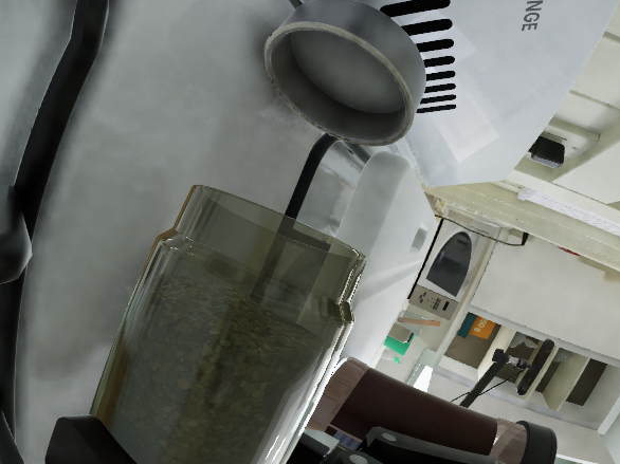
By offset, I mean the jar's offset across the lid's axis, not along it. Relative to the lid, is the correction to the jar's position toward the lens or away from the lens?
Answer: Away from the lens
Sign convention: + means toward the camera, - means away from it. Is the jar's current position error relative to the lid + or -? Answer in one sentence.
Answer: The error is +.
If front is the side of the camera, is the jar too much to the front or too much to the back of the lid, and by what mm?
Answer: Too much to the front, 5 mm.
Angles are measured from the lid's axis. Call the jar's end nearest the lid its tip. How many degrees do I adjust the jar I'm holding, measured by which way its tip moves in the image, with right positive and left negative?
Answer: 9°
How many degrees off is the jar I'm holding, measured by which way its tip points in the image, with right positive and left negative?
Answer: -9°
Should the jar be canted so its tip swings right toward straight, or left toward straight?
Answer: Right
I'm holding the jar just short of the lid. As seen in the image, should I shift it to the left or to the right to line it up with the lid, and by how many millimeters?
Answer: To the left, 6 mm
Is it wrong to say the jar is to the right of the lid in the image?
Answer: No
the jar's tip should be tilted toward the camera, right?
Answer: no
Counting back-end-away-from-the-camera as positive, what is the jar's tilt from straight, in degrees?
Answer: 4 degrees
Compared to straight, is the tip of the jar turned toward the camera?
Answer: Yes
